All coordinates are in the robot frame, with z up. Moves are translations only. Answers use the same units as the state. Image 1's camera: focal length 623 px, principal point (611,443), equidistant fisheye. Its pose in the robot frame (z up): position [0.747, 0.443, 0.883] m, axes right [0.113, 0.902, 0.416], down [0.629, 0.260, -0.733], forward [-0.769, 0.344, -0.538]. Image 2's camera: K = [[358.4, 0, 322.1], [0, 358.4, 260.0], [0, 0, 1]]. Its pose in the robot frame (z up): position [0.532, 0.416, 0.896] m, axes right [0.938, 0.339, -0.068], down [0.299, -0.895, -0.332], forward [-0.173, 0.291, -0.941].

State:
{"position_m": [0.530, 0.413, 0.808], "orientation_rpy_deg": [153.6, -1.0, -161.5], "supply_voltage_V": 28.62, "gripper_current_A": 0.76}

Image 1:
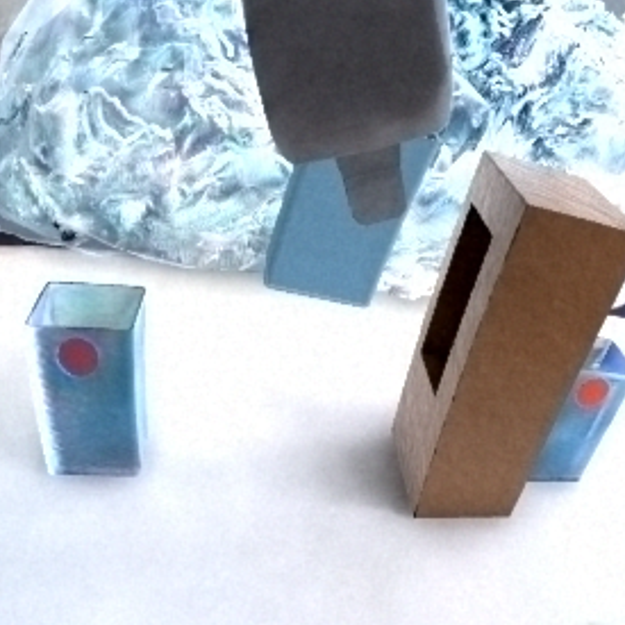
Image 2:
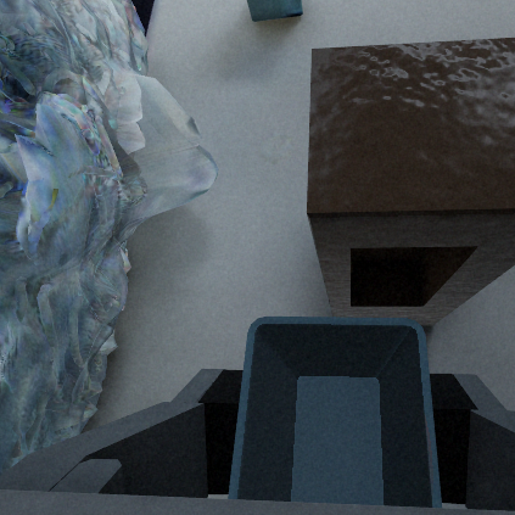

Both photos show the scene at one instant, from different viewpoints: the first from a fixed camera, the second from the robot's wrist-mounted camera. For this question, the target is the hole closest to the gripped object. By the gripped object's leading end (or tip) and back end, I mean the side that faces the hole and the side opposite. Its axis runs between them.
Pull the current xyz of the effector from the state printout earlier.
[0.530, 0.413, 0.808]
